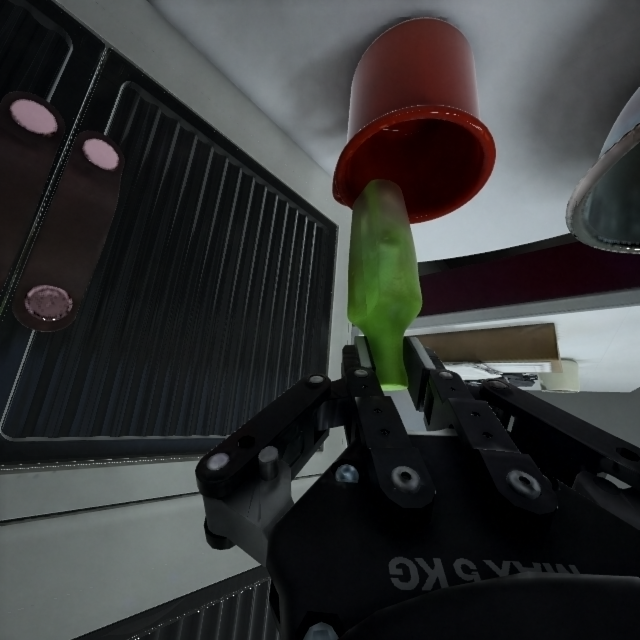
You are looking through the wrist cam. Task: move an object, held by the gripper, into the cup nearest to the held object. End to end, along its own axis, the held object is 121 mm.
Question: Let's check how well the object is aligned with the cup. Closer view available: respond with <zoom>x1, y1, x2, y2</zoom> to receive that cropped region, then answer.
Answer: <zoom>240, 110, 590, 460</zoom>
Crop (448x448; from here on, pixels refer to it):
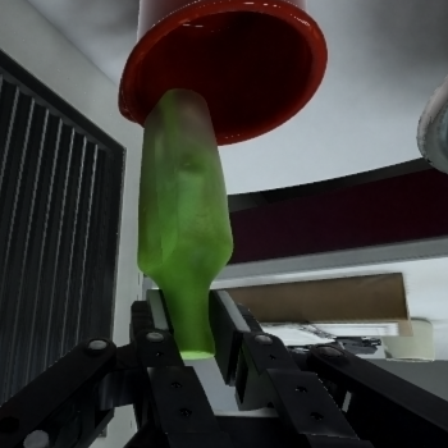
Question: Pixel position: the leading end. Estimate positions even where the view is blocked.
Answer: (174, 112)
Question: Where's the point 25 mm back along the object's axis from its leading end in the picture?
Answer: (176, 153)
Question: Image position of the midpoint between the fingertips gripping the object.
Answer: (181, 312)
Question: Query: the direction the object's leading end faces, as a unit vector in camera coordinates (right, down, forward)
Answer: [0.02, -0.94, 0.34]
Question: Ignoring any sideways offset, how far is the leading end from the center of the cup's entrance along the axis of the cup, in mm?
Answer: 4.2 mm
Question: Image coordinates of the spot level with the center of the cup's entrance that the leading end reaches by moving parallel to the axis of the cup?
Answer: (174, 105)
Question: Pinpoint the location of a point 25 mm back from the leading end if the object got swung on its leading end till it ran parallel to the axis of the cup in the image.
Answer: (173, 155)
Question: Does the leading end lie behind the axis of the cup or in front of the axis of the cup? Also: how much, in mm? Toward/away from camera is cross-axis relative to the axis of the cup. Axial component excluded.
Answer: 6.8 mm behind
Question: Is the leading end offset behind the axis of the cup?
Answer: yes
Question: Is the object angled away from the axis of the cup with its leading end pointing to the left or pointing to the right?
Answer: left
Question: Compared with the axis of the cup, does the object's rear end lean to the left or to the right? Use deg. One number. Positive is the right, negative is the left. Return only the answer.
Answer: +4
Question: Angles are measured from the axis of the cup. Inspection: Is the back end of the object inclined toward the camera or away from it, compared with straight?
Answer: The back end is inclined 3° toward the camera.
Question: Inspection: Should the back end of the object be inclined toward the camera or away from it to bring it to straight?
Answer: The back end should be inclined 3° away from the camera.
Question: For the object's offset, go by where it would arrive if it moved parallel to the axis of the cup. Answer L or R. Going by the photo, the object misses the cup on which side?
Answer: L
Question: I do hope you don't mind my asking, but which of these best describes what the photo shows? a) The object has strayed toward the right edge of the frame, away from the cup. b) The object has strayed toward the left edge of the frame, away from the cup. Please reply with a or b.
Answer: b
